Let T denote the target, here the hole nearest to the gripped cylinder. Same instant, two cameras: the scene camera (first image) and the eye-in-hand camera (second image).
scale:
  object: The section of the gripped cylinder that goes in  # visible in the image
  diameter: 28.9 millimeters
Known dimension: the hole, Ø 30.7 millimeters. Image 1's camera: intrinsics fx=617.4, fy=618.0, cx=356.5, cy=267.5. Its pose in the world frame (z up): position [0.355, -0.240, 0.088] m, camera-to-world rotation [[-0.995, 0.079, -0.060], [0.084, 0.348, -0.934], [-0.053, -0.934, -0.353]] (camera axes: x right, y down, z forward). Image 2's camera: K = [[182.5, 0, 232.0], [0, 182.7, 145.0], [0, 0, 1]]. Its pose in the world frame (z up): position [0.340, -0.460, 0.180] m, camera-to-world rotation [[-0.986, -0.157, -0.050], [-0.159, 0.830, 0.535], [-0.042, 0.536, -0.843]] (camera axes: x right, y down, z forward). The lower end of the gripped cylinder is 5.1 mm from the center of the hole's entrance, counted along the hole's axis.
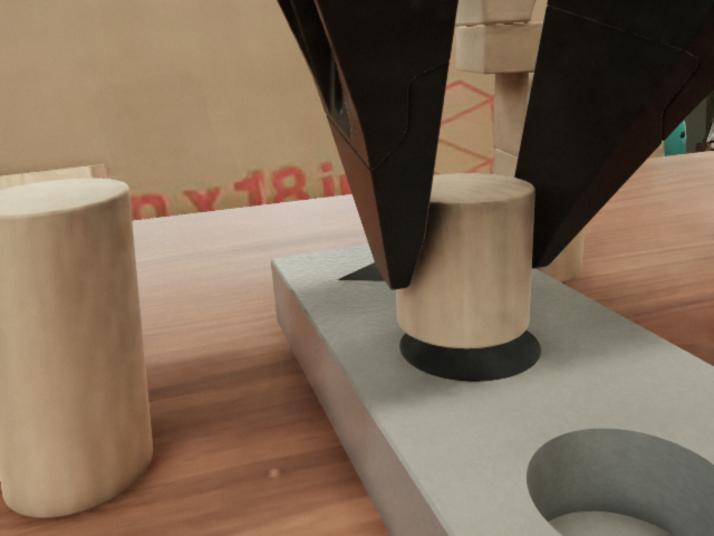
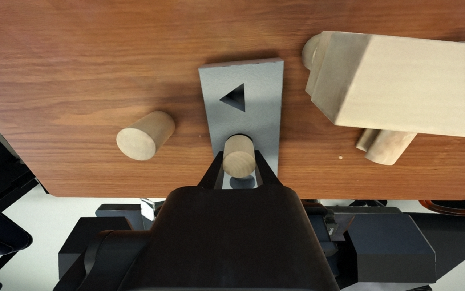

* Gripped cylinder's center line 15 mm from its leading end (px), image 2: (239, 155)
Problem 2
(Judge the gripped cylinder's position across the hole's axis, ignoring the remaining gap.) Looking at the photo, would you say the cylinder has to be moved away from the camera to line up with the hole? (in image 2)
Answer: Yes
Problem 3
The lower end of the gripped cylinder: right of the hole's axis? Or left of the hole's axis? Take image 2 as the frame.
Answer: Left
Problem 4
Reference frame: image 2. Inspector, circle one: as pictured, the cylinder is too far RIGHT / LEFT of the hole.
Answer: Left
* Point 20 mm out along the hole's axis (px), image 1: (469, 259)
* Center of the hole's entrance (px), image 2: (239, 146)
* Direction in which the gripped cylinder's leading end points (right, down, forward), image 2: [0.03, -0.53, 0.85]
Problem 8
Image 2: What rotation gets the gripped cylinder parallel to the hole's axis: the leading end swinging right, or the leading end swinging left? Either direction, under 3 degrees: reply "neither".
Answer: neither
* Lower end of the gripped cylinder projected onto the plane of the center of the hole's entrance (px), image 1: (461, 340)
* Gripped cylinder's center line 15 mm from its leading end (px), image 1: (463, 255)
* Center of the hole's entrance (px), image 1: (468, 344)
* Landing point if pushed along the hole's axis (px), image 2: (239, 144)
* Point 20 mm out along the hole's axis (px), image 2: (239, 158)
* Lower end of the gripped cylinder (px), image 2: (239, 147)
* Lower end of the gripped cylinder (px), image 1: (461, 319)
